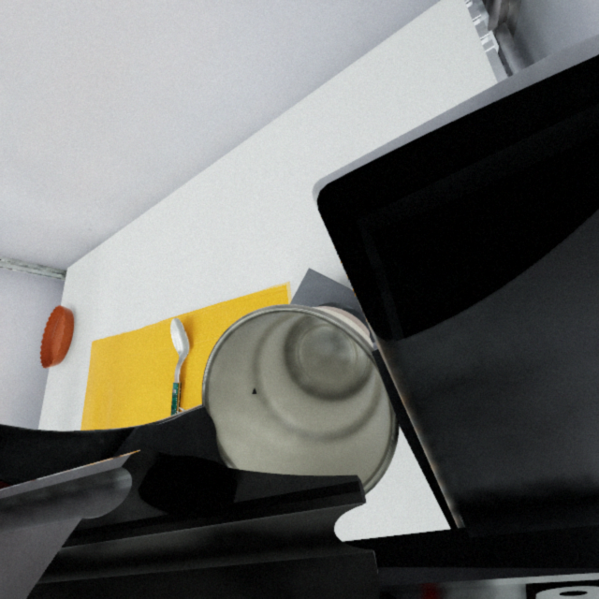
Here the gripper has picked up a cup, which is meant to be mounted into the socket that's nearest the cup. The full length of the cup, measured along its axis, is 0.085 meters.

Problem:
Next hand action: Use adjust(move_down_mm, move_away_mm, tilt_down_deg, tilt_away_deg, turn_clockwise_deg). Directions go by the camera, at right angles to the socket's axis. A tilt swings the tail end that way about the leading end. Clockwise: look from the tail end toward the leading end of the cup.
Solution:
adjust(-6.4, 7.3, -13, 14, 0)
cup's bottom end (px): [326, 354]
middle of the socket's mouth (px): [330, 345]
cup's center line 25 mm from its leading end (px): [319, 363]
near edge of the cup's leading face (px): [371, 351]
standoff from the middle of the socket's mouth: 23.4 mm
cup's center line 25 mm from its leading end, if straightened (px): [309, 354]
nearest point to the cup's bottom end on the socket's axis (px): [317, 345]
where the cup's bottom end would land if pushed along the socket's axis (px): [338, 353]
